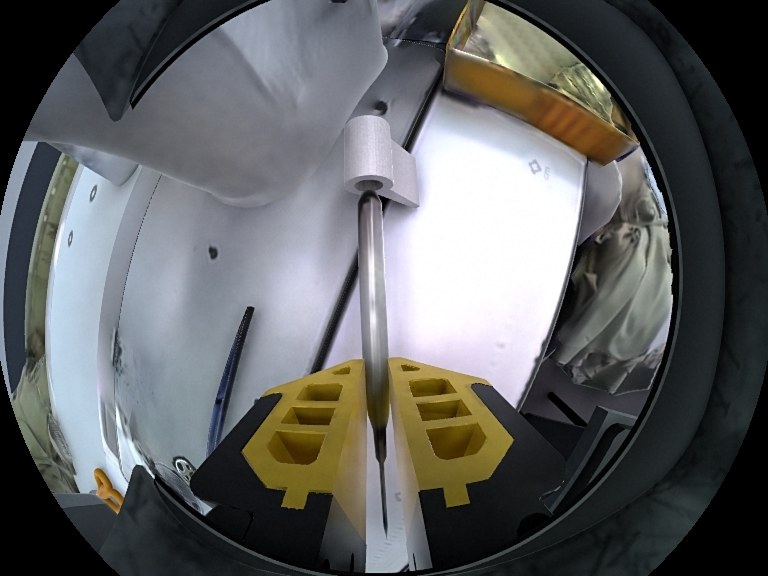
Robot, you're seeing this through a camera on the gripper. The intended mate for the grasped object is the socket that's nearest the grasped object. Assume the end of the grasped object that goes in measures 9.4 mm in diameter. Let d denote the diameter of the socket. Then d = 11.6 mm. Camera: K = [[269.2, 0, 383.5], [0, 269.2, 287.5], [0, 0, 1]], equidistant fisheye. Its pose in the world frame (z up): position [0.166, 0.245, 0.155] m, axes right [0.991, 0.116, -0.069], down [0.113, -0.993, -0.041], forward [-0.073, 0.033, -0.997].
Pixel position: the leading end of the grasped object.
[369, 193]

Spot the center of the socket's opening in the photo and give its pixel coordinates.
[368, 185]

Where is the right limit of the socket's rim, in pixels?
[383, 185]

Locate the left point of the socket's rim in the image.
[354, 186]

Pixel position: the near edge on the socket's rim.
[368, 179]

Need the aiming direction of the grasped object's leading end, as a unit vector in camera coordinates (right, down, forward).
[-0.05, -0.99, 0.12]

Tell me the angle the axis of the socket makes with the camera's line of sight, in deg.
66 degrees

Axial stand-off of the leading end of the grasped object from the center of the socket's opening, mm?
3.2 mm

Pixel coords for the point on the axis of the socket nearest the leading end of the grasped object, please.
[369, 193]

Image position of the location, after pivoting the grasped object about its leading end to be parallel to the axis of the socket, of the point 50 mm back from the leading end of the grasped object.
[374, 321]

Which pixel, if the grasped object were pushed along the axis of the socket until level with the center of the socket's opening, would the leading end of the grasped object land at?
[368, 185]

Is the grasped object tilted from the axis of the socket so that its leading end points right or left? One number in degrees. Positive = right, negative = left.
0

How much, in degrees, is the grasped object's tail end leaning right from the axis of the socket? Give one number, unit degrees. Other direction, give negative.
0

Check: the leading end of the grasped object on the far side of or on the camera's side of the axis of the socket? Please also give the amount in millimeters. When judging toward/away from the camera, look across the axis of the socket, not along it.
0.0 mm

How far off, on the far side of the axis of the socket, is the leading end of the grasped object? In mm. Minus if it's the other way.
0.0

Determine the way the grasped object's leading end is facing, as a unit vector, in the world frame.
[-0.17, 0.98, -0.08]

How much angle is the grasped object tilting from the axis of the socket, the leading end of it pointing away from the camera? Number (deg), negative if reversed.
5

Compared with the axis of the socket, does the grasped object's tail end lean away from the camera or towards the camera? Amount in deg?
towards, 5 degrees

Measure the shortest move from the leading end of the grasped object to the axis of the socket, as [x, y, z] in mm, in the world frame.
[0.0, 0.0, 0.0]

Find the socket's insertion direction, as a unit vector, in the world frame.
[-0.16, 0.99, 0.00]
